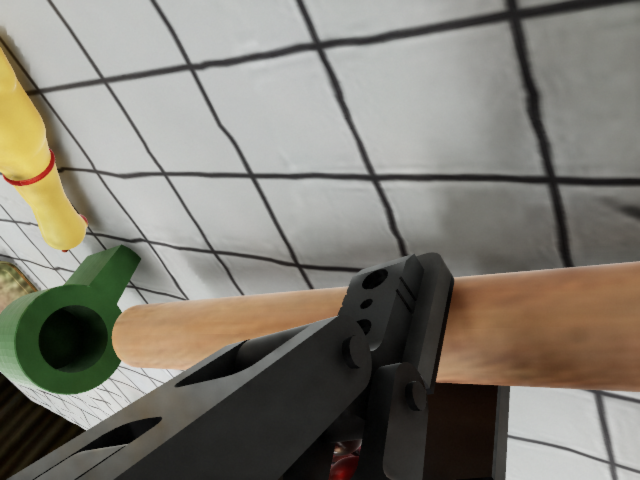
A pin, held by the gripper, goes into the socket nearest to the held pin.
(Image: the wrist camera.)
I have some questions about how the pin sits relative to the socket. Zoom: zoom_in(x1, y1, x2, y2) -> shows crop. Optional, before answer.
zoom_in(0, 140, 340, 480)
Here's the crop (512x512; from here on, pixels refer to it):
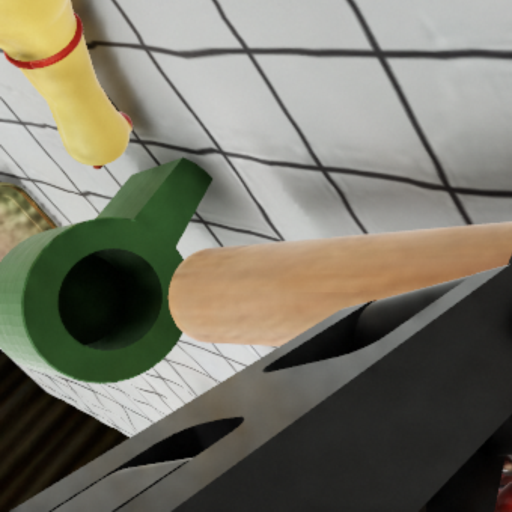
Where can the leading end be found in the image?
(210, 294)
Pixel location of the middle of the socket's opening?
(112, 299)
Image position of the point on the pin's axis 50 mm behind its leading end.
(314, 292)
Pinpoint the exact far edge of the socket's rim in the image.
(162, 298)
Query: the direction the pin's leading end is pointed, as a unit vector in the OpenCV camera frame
[-0.71, 0.12, 0.70]
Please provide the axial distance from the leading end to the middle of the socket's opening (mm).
31.1 mm
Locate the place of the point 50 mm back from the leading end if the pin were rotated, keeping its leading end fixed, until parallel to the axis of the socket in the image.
(293, 293)
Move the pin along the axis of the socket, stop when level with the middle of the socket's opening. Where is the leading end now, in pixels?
(171, 295)
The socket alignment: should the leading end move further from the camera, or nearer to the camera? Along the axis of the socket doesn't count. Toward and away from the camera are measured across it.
nearer
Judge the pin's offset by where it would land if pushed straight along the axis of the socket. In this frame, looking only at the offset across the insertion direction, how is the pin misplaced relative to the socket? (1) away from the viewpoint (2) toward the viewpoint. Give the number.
1
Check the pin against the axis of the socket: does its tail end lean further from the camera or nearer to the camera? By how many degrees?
further, 7°
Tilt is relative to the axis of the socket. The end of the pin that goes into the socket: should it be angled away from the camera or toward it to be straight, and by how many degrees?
Away from the camera, 7°
